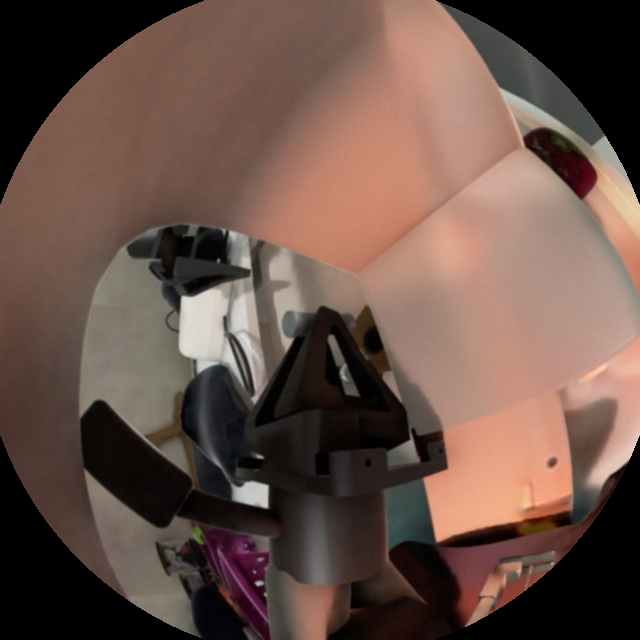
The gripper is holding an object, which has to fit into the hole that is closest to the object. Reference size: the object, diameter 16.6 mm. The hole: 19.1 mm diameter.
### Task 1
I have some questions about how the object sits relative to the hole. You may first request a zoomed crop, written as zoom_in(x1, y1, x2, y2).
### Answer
zoom_in(270, 270, 410, 410)
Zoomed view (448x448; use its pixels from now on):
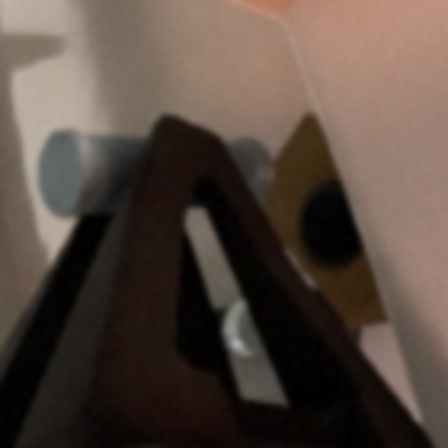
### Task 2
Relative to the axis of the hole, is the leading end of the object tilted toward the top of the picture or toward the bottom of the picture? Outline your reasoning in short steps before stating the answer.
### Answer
Leading end at (247, 173)
50 mm back along its center line: (60, 173)
If it were straight, that would be at (60, 150)
The difference has a component of 22.6 px toward the bottom of the picture
At about 5.48 px/mm, that's 22.6 / 5.48 = 4.1 mm
Its rear end leans asin(4.1 / 50) = 5° that way, so its leading end points toward the top of the picture
Answer: Up
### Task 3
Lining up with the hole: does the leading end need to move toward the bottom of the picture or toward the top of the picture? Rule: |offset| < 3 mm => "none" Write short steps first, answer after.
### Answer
Leading end at (247, 173), hole at (332, 225)
Gap along the axis ≈ 31.0 mm
Pushed straight in, it lands at (329, 183)
Its miss has a component of 41.6 px toward the top of the picture
Scale that way ≈ 3.93 px/mm
Offset = 41.6 / 3.93 = 10.6 mm
Answer: Down
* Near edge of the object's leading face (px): (276, 175)
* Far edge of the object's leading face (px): (221, 172)
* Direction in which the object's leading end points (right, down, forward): [0.76, 0.01, 0.65]
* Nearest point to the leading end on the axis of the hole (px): (249, 221)
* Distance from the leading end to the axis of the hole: 10.8 mm
